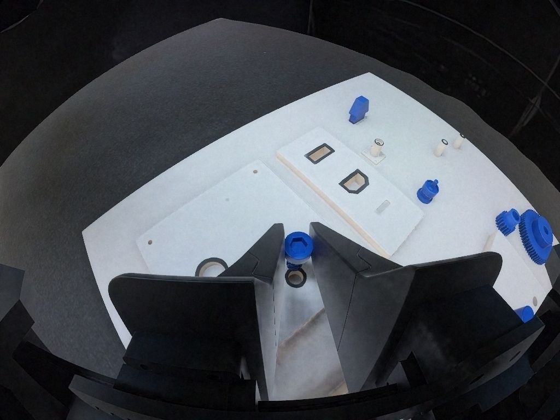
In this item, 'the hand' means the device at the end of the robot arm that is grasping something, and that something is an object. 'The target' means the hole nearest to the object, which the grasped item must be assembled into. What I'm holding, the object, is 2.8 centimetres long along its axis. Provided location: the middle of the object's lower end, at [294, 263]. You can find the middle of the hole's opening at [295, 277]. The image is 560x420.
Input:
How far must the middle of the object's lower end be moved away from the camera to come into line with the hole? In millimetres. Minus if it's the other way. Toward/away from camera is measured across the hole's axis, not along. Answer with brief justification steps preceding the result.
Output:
Lower end at [294, 263], hole at [295, 277]
Gap along the axis ≈ 14.1 mm
Pushed straight in, it lands at [292, 271]
Its miss has a component of 5.1 px away from the camera
Scale that way ≈ 1.64 px/mm
Offset = 5.1 / 1.64 = 3.1 mm
=> -3.1

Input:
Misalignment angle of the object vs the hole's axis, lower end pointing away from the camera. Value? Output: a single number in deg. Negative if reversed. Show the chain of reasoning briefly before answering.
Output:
If it were straight, the object would be seen about 18° from end-on
It's seen about 17° from end-on
Its tail end leans 18 - 17 = 1° towards the camera, so its lower end points away from the camera
=> 1

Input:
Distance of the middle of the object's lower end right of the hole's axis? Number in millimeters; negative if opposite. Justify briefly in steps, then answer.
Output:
Lower end at [294, 263], hole at [295, 277]
Gap along the axis ≈ 14.1 mm
Pushed straight in, it lands at [292, 271]
Its miss has a component of 4.7 px left
Scale that way ≈ 1.72 px/mm
Offset = 4.7 / 1.72 = 2.7 mm
=> -2.7

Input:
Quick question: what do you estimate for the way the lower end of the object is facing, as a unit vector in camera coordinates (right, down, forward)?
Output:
[0.00, 0.49, 0.87]

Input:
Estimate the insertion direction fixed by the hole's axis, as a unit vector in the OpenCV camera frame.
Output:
[-0.01, 0.50, 0.87]

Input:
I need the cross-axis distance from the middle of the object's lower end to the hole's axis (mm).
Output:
4.2 mm
